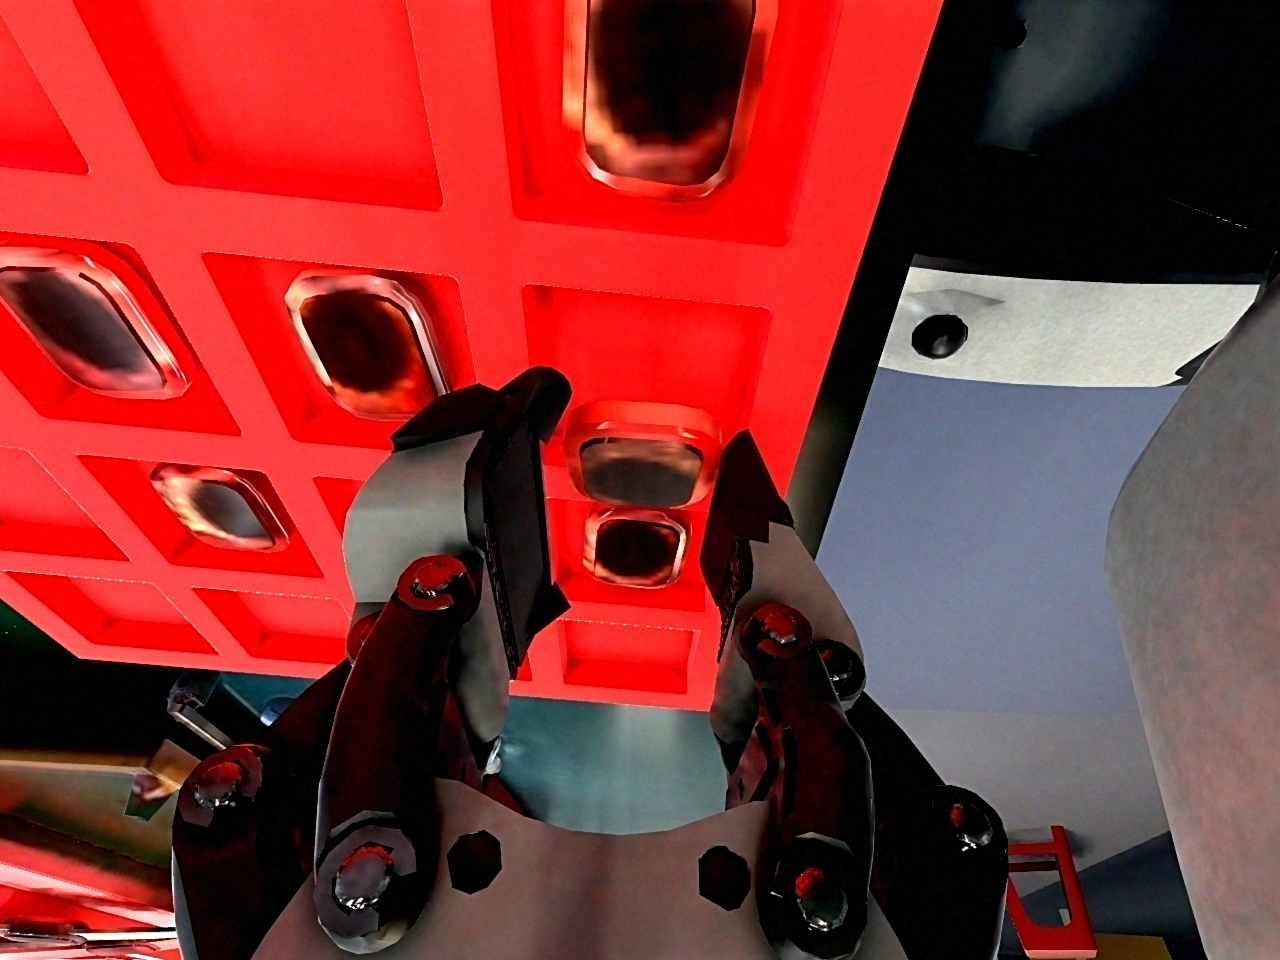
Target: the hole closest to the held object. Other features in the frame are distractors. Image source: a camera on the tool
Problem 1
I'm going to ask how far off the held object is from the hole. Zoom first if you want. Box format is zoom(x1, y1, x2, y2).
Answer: zoom(420, 120, 930, 630)
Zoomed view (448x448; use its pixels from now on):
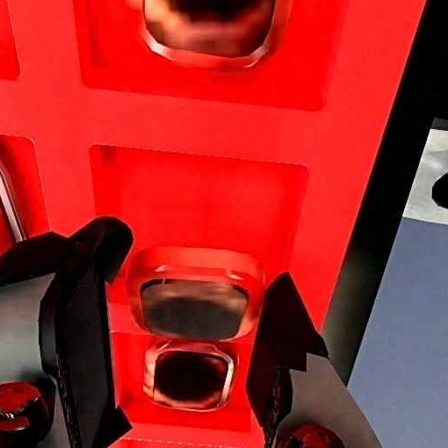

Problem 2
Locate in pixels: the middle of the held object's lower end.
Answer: (195, 281)

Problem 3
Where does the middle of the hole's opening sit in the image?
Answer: (195, 243)

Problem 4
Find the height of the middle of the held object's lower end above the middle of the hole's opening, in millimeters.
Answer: 12 mm

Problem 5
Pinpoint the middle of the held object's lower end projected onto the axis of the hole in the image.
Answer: (193, 271)

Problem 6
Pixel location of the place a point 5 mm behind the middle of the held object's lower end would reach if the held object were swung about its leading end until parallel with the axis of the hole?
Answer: (194, 294)

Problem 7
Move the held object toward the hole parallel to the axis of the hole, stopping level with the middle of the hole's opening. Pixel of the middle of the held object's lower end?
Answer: (197, 252)

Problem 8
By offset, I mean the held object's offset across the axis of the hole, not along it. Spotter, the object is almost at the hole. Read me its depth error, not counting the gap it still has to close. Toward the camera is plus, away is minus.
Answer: -3 mm

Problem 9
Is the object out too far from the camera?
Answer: Yes

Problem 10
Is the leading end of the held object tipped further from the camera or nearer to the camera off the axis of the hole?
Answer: Nearer

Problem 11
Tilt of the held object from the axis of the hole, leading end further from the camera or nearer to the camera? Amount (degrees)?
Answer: Nearer, 19.5°
